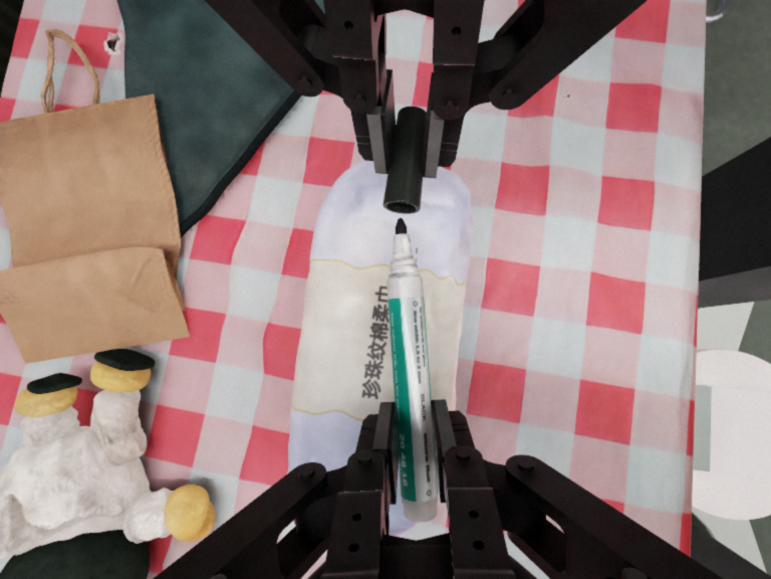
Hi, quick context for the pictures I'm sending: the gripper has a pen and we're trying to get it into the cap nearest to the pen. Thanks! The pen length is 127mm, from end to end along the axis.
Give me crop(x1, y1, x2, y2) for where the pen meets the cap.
crop(340, 180, 450, 290)
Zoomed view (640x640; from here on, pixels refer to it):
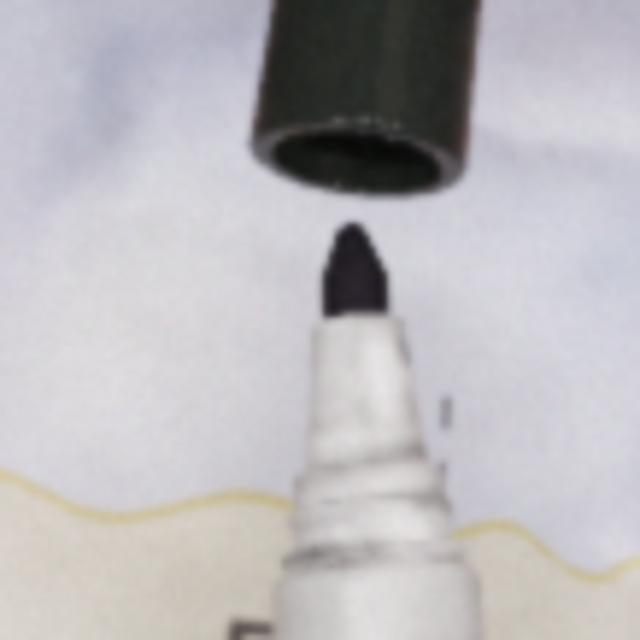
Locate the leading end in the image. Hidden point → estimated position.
(350, 225)
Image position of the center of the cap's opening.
(357, 162)
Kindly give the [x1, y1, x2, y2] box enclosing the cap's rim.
[272, 131, 442, 191]
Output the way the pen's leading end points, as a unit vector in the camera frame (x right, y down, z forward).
[-0.07, -1.00, 0.06]
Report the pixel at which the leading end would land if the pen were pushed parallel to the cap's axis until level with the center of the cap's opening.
(356, 180)
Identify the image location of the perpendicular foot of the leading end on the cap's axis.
(351, 208)
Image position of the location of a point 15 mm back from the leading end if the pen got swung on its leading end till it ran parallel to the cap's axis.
(326, 417)
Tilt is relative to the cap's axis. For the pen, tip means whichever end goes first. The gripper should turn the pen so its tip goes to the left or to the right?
So the tip goes to the right.
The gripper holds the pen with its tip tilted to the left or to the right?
The tip is tilted to the left.
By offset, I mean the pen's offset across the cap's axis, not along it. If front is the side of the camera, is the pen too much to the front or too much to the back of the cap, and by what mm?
Too much to the back, 4.0 mm.
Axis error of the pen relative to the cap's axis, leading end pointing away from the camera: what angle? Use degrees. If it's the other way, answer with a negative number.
-3
